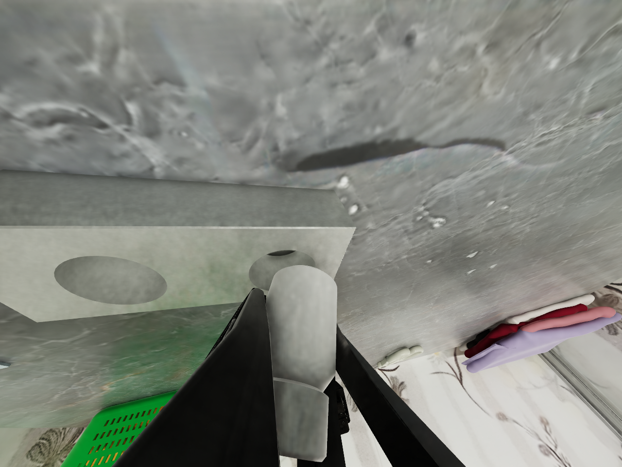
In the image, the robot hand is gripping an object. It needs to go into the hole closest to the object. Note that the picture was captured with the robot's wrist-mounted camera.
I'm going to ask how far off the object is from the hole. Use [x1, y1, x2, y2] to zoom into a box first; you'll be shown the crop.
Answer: [170, 167, 470, 467]
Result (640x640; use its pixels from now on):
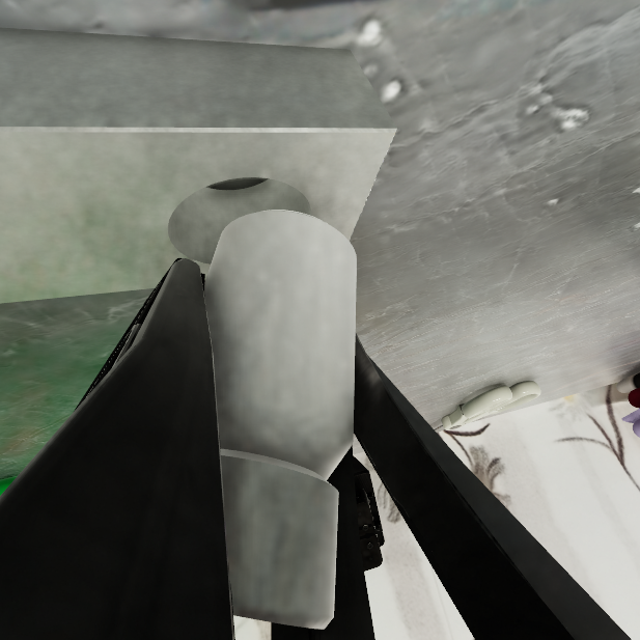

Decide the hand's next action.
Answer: Tilt the object's tail end 19° right and 3° away from the camera, pivoting on its leading end. Shift the object 0.92 cm left and 0.13 cm towards the camera. Then guide it straight in.

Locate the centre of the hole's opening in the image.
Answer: (242, 226)

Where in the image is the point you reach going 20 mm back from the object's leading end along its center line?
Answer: (271, 342)

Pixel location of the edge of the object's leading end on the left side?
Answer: (224, 242)

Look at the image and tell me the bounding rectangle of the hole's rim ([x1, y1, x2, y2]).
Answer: [168, 177, 311, 265]

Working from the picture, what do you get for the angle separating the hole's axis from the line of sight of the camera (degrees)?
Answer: 54

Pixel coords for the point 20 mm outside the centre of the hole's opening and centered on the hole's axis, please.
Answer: (252, 312)

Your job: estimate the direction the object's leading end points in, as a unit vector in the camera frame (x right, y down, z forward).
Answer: [0.13, -0.64, 0.75]

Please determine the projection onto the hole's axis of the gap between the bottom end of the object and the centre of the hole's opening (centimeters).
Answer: 0.69

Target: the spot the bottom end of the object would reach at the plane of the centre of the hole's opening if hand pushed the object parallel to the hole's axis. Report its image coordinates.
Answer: (283, 222)
